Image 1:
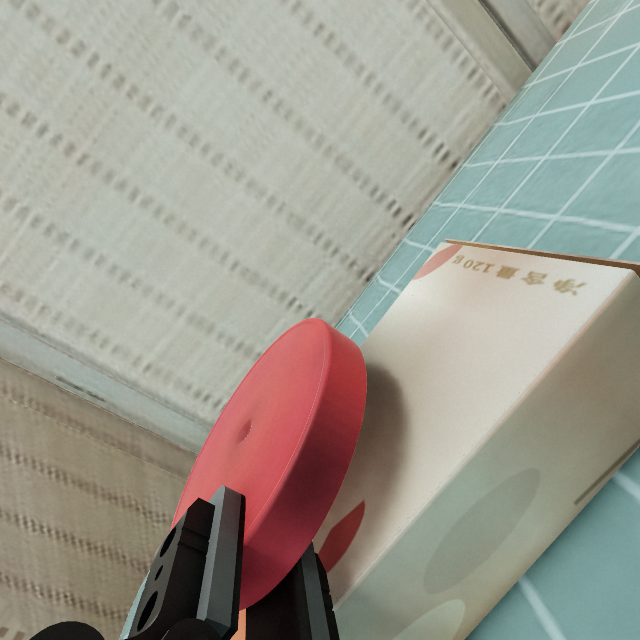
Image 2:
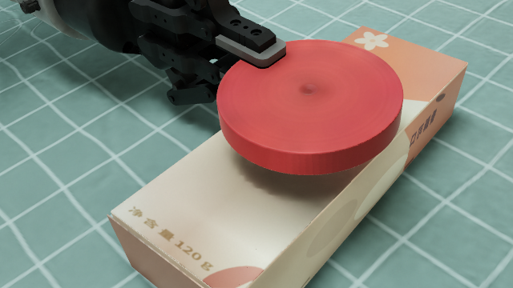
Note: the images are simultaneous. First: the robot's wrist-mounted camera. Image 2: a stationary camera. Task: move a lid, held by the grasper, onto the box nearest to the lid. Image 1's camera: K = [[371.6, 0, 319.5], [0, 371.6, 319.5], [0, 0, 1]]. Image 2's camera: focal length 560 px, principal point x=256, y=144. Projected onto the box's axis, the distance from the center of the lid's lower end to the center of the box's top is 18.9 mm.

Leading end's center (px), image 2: x=308, y=111
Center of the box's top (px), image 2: x=310, y=130

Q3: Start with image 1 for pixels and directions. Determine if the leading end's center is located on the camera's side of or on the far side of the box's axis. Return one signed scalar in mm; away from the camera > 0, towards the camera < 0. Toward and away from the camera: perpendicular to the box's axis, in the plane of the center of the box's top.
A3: 0.3
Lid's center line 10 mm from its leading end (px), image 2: x=308, y=96
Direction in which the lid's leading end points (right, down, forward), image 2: [0.07, 0.73, 0.68]
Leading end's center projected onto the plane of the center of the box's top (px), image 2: x=309, y=137

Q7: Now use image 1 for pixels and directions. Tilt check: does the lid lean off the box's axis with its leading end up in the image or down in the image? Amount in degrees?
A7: 0.0°
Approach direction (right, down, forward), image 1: [0.77, 0.54, 0.33]
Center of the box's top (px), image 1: x=312, y=485

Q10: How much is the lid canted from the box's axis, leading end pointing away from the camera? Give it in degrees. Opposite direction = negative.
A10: -1.5
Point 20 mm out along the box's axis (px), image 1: x=269, y=462
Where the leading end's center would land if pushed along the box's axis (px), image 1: x=318, y=471
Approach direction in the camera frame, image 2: [0.10, 0.73, 0.67]
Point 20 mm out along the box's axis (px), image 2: x=309, y=103
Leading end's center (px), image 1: x=278, y=449

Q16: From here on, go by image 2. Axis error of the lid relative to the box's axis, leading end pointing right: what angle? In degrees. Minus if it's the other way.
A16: -1.4

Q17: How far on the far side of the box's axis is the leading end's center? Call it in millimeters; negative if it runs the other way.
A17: -5.3

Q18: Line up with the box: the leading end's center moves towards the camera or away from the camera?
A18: Away
